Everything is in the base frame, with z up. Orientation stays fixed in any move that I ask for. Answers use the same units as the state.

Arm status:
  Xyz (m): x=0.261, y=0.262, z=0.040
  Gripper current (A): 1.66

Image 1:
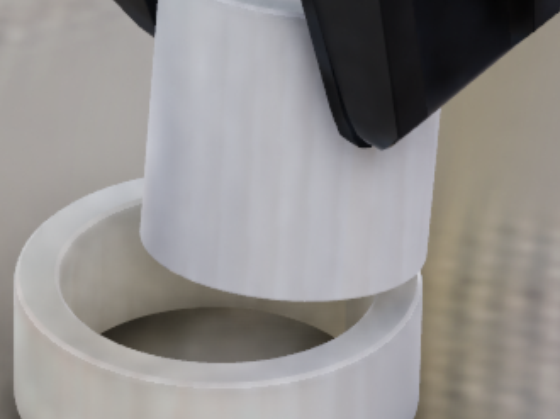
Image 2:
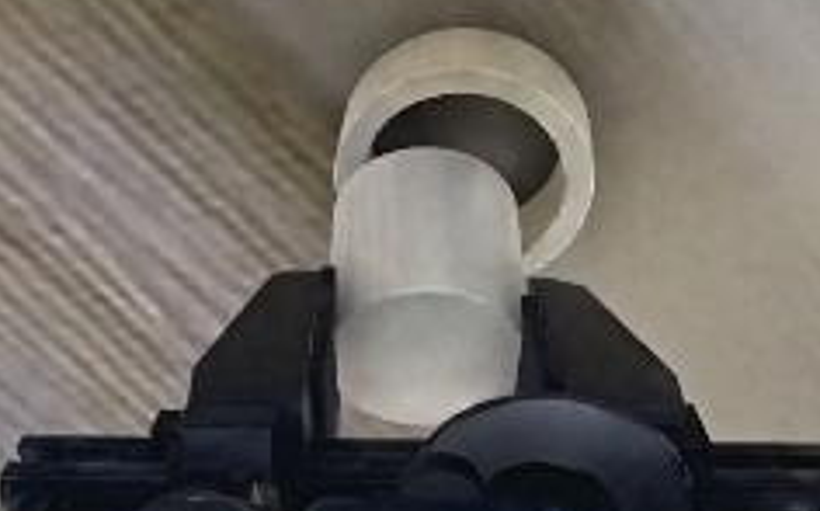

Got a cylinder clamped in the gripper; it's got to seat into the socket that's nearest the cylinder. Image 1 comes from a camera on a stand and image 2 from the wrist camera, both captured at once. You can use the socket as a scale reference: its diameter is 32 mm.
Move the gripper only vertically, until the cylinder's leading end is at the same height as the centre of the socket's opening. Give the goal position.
x=0.261, y=0.262, z=0.035
